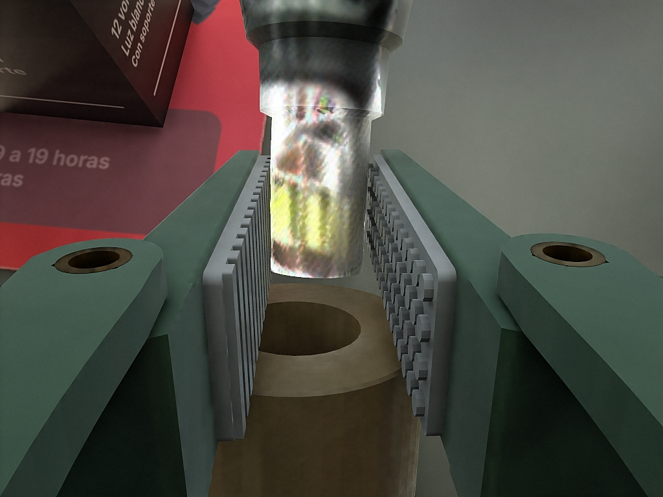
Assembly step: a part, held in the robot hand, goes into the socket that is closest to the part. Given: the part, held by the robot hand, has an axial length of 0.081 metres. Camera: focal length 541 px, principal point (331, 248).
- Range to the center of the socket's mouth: 11.2 cm
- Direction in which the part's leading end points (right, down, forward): [-0.04, 0.99, 0.13]
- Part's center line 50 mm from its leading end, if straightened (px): (318, 17)
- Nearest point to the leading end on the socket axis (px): (296, 280)
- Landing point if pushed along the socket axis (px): (314, 311)
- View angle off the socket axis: 66°
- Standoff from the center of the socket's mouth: 9.7 mm
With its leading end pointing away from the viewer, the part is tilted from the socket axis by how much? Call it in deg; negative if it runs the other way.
-8
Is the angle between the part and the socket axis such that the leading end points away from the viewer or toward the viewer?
Toward
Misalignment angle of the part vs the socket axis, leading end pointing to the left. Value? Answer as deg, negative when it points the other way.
1
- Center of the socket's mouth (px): (296, 325)
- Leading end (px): (314, 269)
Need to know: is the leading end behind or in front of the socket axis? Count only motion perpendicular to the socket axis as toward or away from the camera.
Behind
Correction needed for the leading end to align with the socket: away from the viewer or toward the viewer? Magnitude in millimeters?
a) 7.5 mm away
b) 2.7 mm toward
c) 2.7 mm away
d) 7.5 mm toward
d
